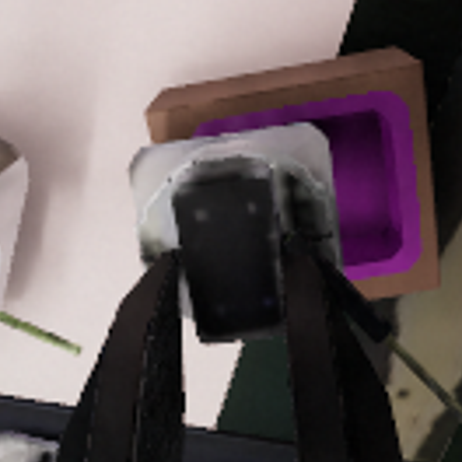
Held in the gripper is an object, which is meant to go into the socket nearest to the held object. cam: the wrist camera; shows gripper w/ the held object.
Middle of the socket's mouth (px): [309, 200]
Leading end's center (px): [239, 221]
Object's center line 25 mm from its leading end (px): [234, 261]
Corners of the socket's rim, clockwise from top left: [205, 138], [389, 106], [405, 257], [238, 284]
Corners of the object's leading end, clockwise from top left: [125, 147], [325, 118], [346, 291], [160, 316]
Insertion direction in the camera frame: [-0.01, -0.31, 0.95]
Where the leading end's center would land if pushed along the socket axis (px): [241, 194]
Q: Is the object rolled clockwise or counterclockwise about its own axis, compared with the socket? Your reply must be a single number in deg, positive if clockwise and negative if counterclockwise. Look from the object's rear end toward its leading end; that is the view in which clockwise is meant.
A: 2
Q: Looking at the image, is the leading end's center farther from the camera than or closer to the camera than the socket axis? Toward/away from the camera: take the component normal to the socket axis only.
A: Closer
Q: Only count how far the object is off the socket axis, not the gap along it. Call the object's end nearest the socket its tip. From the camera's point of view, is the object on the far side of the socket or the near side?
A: The near side
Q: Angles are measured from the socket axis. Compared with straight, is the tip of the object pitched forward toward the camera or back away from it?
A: The tip is pitched back away from the camera.
